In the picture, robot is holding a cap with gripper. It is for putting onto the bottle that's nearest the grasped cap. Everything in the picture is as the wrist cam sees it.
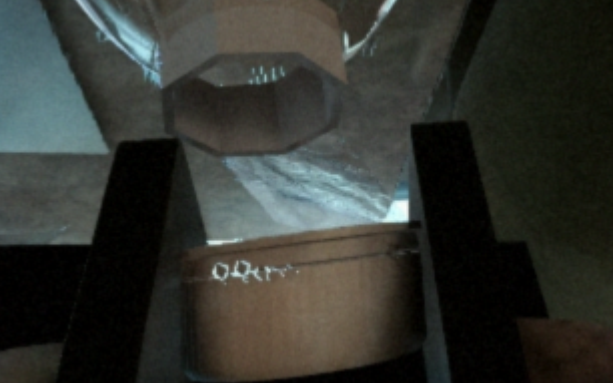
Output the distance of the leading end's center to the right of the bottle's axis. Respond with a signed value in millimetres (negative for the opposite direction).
3.9

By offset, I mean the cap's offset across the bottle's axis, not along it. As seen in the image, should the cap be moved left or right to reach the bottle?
Left

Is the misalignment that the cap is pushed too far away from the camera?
No

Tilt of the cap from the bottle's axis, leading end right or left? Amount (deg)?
Left, 1°

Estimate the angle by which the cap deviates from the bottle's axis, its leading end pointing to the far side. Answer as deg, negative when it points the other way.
-24

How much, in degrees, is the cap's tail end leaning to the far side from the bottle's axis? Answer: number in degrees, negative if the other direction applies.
24

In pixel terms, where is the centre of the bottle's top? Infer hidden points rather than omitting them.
(254, 109)

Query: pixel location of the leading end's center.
(298, 235)

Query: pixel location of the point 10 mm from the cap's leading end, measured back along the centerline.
(308, 321)

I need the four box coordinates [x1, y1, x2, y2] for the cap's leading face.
[165, 217, 428, 251]

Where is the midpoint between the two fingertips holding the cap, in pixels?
(301, 188)

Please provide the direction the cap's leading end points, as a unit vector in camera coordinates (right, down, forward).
[-0.13, -0.98, 0.12]

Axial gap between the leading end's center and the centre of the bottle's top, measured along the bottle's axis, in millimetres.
18.7 mm

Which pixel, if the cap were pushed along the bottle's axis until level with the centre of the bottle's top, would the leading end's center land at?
(283, 103)

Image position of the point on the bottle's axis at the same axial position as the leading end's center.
(265, 241)
